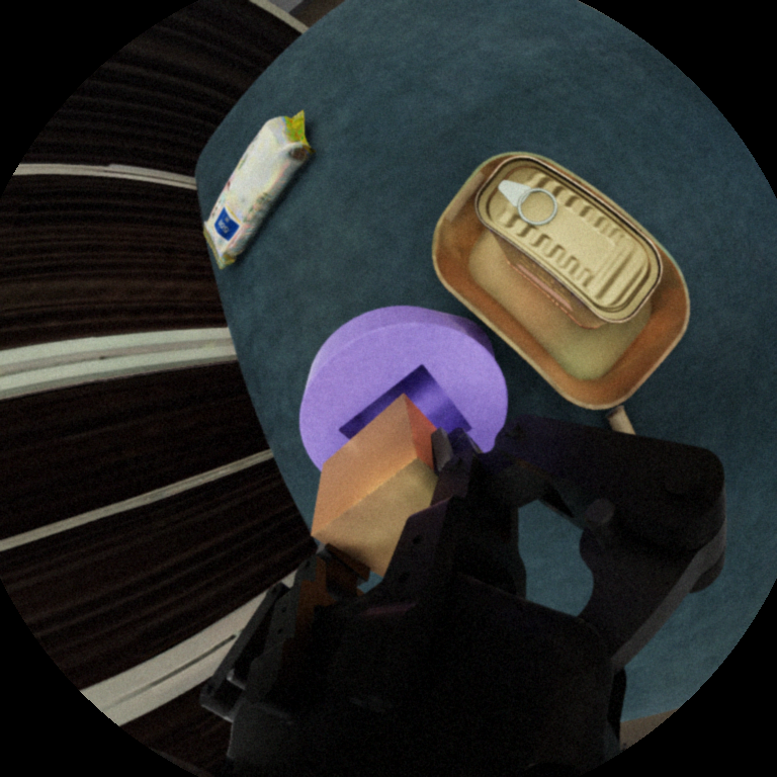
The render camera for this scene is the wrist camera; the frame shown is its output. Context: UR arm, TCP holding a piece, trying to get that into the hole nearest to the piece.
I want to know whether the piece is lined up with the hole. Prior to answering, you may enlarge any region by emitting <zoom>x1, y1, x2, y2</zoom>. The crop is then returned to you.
<zoom>280, 300, 560, 580</zoom>
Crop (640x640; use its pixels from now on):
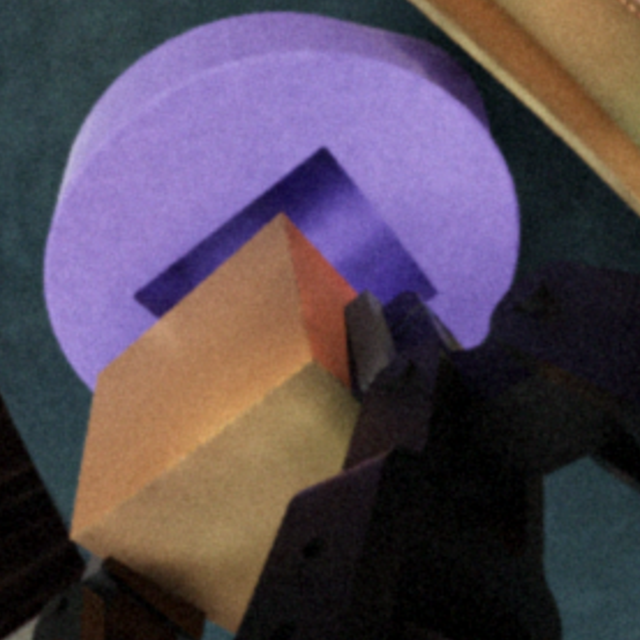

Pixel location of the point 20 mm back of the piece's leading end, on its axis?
[276, 427]

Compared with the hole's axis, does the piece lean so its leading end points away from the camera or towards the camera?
Away

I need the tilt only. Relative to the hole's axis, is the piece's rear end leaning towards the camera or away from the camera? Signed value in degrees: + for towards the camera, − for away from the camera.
9

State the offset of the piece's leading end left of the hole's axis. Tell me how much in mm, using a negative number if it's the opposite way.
10.5

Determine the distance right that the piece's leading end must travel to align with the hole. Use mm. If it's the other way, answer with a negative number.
10.5

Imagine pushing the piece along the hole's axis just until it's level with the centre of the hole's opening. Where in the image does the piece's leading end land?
[252, 306]

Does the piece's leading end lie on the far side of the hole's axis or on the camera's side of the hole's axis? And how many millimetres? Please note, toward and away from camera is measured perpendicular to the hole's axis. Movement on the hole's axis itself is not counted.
0.5 mm to the far side

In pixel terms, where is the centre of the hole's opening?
[294, 294]

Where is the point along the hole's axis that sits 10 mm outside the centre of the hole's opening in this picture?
[301, 320]

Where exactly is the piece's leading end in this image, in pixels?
[265, 370]

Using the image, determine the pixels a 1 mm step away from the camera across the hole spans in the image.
3.3

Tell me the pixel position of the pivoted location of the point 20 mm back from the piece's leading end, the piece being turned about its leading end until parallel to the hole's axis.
[279, 438]

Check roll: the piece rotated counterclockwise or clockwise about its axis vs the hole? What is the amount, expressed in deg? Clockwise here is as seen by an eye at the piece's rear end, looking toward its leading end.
3 deg counterclockwise

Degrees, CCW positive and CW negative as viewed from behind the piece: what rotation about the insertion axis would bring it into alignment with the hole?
-3°
